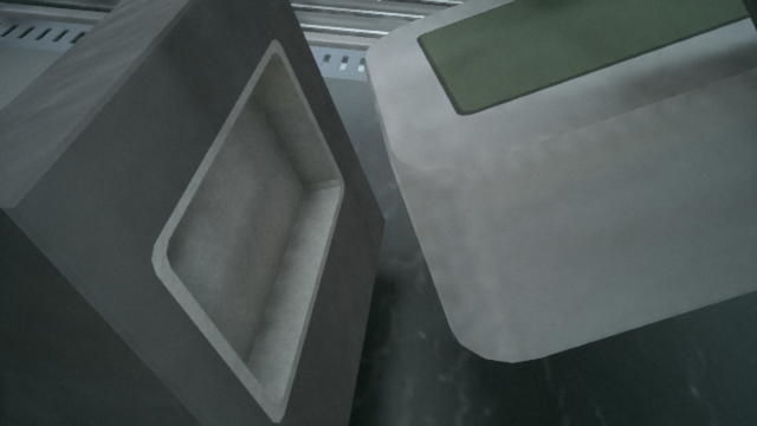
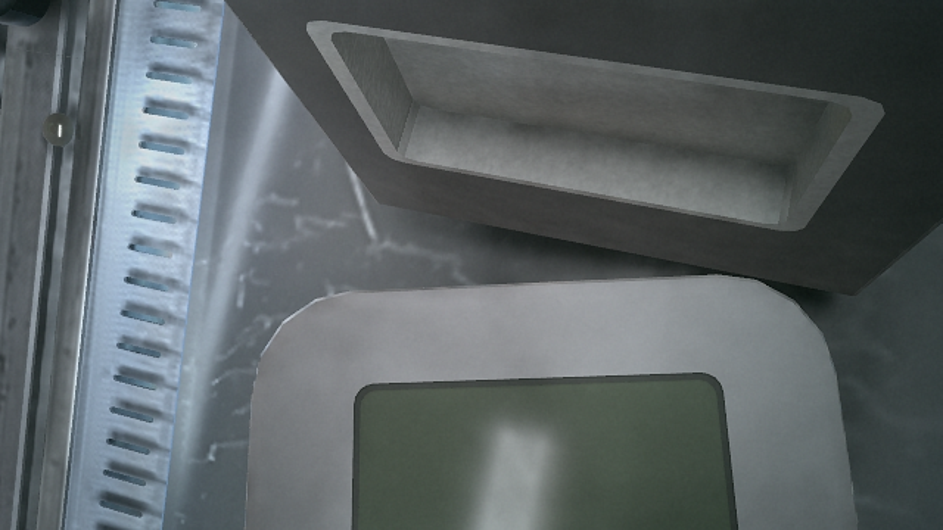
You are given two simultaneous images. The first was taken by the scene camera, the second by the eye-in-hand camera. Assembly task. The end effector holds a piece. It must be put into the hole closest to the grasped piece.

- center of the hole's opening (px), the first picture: [277, 210]
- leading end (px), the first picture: [404, 187]
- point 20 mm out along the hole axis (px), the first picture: [357, 195]
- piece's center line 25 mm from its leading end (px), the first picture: [515, 149]
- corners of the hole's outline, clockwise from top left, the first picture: [276, 47], [341, 186], [279, 410], [160, 254]
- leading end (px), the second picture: [533, 314]
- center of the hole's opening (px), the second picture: [577, 137]
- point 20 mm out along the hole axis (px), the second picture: [549, 250]
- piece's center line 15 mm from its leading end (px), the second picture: [537, 411]
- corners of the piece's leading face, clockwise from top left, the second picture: [304, 288], [767, 267], [702, 333], [375, 345]
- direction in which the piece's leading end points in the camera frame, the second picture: [-0.02, -0.96, 0.27]
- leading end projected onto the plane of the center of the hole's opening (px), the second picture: [576, 138]
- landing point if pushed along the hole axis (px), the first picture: [278, 211]
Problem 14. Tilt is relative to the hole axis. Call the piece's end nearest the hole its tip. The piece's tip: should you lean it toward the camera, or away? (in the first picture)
away
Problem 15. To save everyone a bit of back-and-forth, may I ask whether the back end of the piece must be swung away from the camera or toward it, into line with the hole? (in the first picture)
Toward
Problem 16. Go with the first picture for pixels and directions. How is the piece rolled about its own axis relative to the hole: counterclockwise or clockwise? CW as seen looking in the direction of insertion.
clockwise
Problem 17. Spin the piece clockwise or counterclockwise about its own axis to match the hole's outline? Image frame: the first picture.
counterclockwise
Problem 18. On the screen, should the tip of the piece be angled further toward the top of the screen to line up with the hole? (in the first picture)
Yes
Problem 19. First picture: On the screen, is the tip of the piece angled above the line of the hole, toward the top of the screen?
No
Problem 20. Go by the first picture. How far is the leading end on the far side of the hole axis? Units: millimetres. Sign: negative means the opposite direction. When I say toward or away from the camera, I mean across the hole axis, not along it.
0.0
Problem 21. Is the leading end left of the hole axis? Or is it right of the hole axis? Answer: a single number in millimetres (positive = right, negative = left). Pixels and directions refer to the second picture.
-0.1
